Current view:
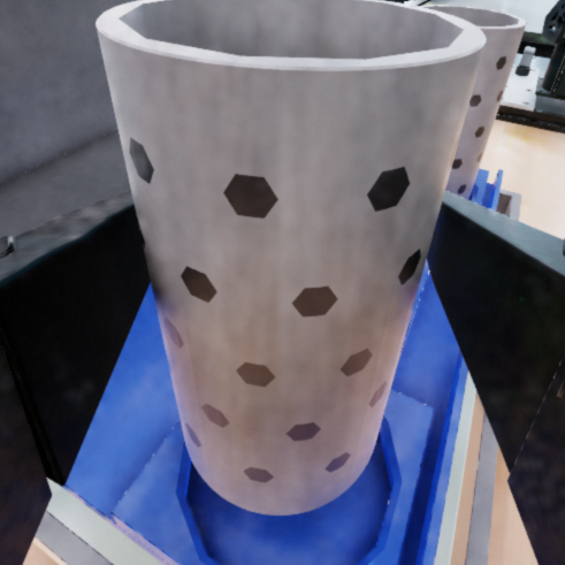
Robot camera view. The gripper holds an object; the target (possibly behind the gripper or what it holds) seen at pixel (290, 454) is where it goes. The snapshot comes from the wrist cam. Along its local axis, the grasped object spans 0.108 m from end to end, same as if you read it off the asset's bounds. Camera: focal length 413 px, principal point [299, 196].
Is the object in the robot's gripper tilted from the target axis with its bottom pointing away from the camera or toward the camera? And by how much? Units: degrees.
toward, 1°

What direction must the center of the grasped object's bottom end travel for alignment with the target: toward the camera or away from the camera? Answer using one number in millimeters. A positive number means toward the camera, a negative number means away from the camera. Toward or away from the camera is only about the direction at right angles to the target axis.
7.6

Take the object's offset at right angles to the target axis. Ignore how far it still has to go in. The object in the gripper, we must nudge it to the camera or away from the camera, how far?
To the camera, 7.6 mm.

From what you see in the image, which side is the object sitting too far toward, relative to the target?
The left

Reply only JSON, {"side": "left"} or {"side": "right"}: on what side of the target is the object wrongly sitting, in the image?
{"side": "left"}

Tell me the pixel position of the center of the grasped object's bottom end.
[282, 401]

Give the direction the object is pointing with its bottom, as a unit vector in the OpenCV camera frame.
[-0.04, 0.84, 0.54]

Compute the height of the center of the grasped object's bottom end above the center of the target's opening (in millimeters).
16.3 mm

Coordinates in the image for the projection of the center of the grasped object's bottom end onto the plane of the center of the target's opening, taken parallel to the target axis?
[281, 429]
